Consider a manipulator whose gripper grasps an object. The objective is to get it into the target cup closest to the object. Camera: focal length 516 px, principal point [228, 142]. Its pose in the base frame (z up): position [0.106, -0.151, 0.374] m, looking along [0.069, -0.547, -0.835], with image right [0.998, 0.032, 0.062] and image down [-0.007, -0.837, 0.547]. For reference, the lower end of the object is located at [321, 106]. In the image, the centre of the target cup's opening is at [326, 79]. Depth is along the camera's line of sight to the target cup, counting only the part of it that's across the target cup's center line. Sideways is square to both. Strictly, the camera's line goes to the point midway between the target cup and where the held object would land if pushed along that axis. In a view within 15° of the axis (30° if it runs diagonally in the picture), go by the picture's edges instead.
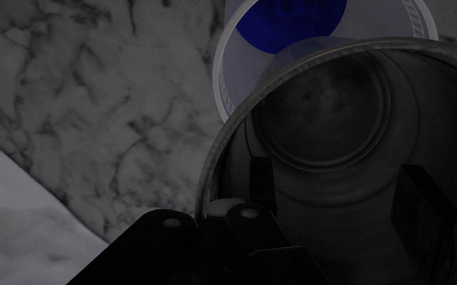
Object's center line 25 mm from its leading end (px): [328, 121]
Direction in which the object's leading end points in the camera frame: [0.04, -0.33, 0.94]
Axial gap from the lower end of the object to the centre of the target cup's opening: 20 mm
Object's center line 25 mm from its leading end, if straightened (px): [333, 134]
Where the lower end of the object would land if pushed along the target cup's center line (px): [312, 87]
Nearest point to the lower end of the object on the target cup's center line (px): [336, 98]

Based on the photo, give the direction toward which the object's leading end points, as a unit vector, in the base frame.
[0.11, -0.24, -0.96]

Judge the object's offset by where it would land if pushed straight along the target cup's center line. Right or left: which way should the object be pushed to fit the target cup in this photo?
It should be pushed to the right.

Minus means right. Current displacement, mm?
8 mm

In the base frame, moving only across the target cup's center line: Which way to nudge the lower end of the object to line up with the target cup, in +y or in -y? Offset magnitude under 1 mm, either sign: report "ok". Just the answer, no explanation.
+y

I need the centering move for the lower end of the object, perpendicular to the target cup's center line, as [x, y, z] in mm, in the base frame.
[6.7, 4.4, 0.0]

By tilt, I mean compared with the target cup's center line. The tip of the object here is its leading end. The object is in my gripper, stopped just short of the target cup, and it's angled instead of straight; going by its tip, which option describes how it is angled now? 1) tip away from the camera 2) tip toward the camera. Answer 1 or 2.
1

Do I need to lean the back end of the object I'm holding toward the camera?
No.

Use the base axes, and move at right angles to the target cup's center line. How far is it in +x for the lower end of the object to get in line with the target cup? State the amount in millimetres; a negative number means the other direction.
7

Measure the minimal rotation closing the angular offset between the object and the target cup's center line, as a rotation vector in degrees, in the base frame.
[14, 6, 0]
